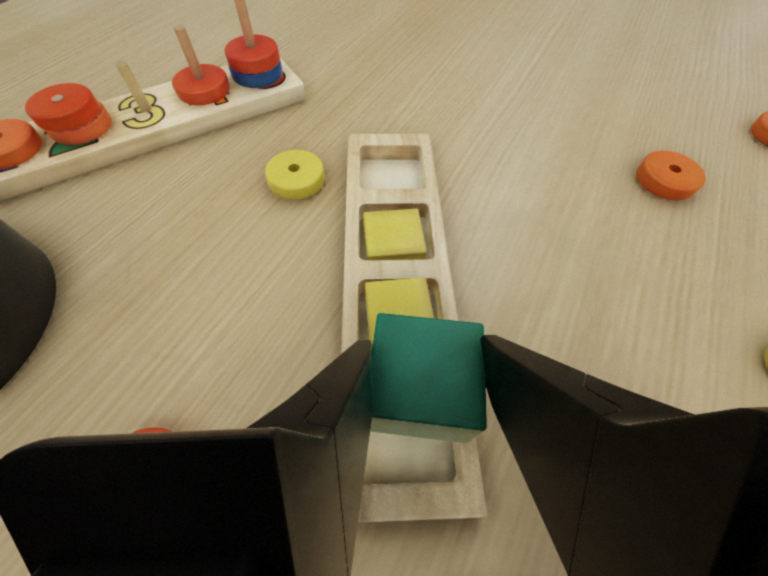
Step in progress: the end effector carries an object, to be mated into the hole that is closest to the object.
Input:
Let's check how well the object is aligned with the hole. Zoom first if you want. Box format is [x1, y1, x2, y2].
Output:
[300, 290, 570, 560]
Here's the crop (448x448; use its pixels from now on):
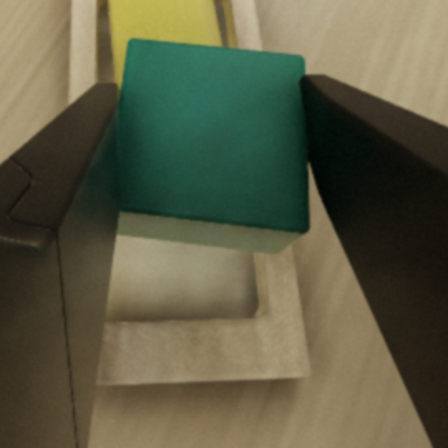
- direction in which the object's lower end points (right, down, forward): [0.00, 0.52, 0.86]
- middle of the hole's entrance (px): [177, 227]

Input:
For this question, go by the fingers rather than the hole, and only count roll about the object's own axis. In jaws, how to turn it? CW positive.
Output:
-8.9°

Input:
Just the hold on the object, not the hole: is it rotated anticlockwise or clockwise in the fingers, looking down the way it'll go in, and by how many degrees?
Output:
Clockwise, 8.9°

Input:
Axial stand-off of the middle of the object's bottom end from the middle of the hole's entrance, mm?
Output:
Unclear from nearly end-on: about 23 to 39 mm. A side view would settle it.

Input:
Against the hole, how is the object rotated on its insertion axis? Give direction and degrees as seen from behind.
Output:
Clockwise 8.3°

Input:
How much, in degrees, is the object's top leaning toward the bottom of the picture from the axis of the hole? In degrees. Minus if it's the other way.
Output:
-0.3
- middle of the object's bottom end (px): [200, 164]
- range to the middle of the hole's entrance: 15.4 cm

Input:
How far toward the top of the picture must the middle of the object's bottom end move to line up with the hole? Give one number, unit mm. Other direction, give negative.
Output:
-8.2
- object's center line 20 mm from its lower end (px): [209, 134]
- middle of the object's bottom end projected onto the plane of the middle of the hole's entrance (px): [189, 192]
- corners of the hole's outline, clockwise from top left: [94, 148], [249, 144], [271, 318], [92, 324]
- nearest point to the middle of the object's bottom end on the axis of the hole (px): [186, 205]
